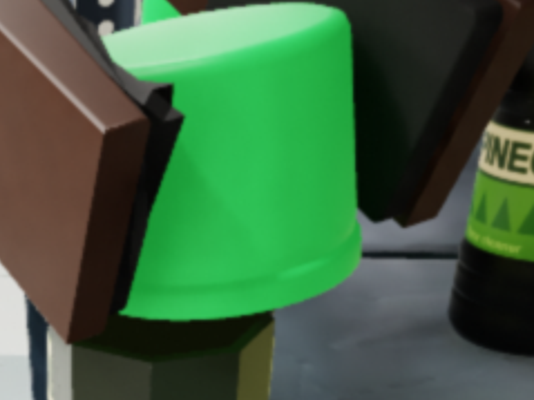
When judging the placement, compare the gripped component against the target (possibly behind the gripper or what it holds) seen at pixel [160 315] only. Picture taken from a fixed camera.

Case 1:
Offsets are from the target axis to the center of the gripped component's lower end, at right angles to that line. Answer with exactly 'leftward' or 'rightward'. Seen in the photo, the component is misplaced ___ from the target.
rightward
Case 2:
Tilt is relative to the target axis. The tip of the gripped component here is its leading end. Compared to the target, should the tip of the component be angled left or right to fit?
Left.
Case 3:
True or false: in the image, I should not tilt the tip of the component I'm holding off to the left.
False
